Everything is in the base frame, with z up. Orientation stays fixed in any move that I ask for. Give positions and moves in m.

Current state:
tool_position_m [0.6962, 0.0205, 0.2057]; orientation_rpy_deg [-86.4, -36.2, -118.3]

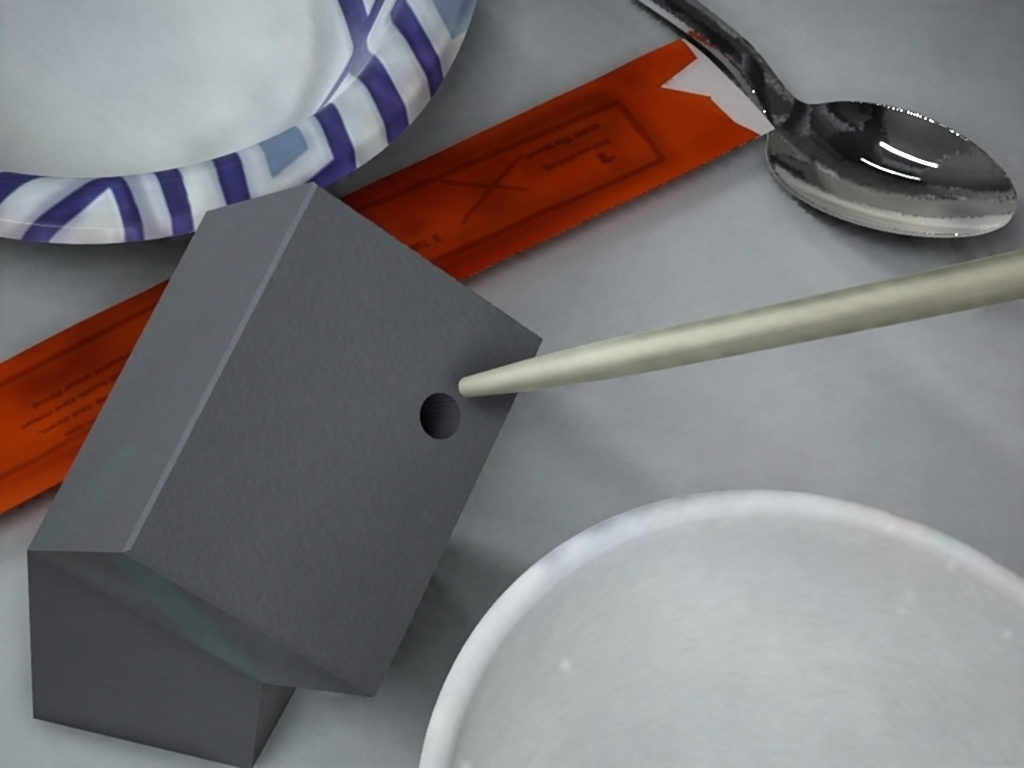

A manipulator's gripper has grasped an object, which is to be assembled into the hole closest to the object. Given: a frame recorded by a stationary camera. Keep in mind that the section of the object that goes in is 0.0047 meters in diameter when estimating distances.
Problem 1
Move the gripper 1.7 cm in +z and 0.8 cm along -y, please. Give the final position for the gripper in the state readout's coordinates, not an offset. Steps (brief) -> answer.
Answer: Now at [0.6962, 0.0205, 0.2057]
Move by [0.0000, -0.0080, 0.0170]
x: 0.6962 + 0.0000 = 0.6962
y: 0.0205 - 0.0080 = 0.0125
z: 0.2057 + 0.0170 = 0.2227
Final answer: [0.6962, 0.0125, 0.2227]
